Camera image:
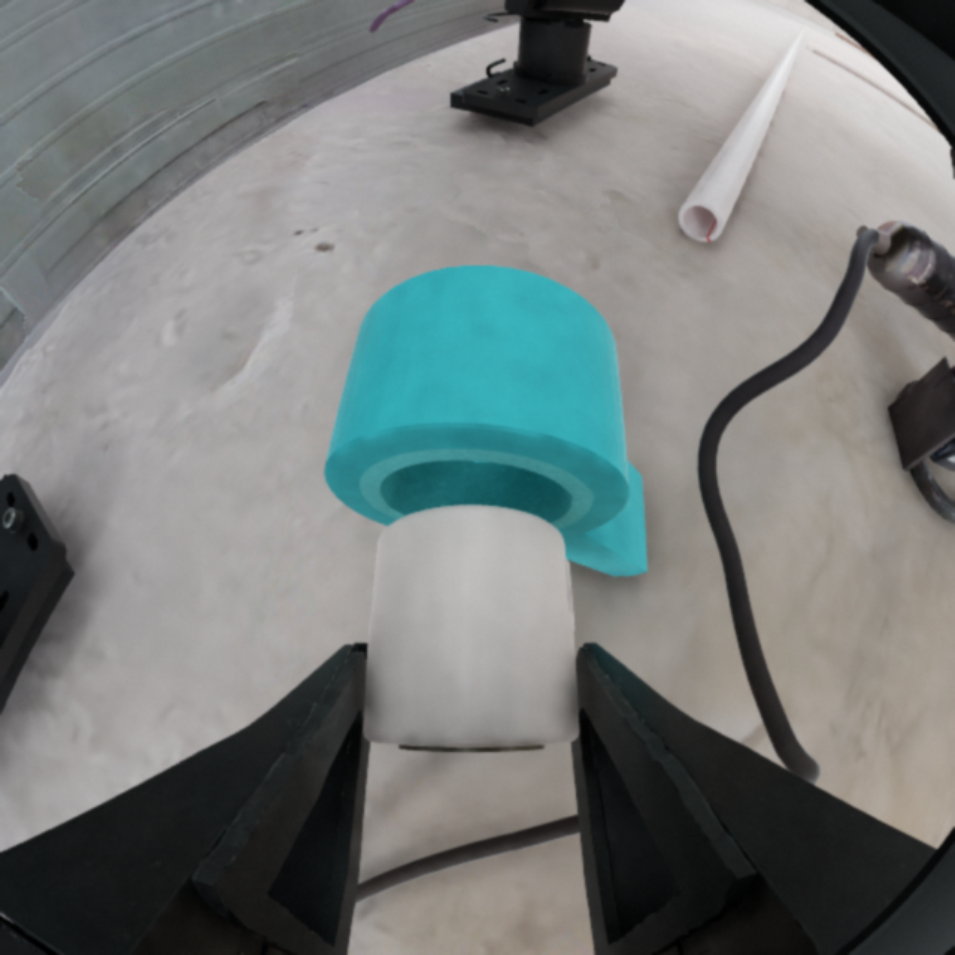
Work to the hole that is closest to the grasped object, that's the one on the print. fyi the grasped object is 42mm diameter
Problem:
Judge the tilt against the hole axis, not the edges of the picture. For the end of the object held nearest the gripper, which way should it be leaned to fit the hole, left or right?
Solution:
left

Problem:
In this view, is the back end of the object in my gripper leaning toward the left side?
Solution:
No

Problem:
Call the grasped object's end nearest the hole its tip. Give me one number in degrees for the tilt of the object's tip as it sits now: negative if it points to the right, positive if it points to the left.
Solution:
+4°

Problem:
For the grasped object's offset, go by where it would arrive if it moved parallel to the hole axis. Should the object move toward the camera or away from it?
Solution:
away

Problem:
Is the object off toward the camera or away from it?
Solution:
toward

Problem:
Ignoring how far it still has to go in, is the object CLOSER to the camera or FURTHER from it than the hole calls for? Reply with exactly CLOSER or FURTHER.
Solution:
CLOSER

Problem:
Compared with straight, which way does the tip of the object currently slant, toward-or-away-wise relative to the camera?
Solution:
Away from the camera
